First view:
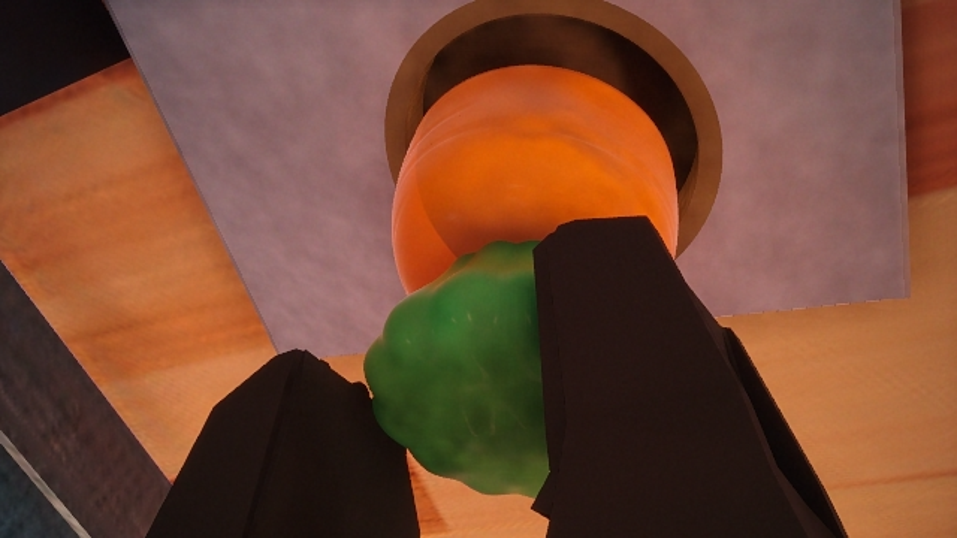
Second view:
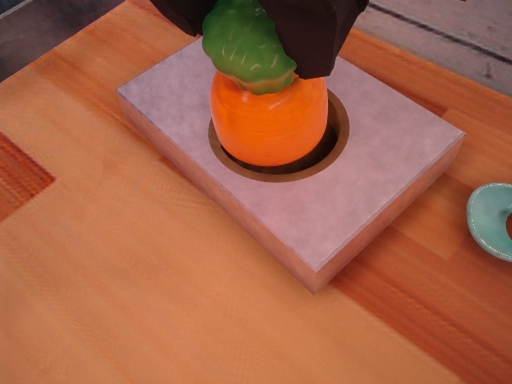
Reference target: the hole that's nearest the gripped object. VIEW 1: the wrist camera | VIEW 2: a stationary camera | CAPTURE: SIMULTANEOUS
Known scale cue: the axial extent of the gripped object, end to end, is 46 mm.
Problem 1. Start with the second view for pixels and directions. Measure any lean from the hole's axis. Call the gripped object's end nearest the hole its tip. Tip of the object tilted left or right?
Right

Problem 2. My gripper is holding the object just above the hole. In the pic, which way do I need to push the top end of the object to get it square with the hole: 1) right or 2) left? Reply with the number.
1

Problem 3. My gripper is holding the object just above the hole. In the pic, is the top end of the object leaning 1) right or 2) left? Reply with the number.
2

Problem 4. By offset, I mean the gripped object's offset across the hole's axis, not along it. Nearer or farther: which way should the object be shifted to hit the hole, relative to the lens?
Farther

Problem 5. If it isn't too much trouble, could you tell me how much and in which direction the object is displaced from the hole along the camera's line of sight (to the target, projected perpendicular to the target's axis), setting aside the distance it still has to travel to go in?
1 mm toward the camera

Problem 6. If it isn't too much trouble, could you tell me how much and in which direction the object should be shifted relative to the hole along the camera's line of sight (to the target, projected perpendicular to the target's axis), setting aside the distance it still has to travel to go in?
1 mm away from the camera

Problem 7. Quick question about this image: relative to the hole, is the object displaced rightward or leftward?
It's displaced leftward.

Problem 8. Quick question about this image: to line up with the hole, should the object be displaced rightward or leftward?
It should be displaced rightward.

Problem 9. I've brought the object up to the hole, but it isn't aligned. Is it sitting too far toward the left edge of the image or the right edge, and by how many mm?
The left edge, 2 mm

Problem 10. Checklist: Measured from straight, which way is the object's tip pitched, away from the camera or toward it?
The tip is pitched 5.9° away from the camera.
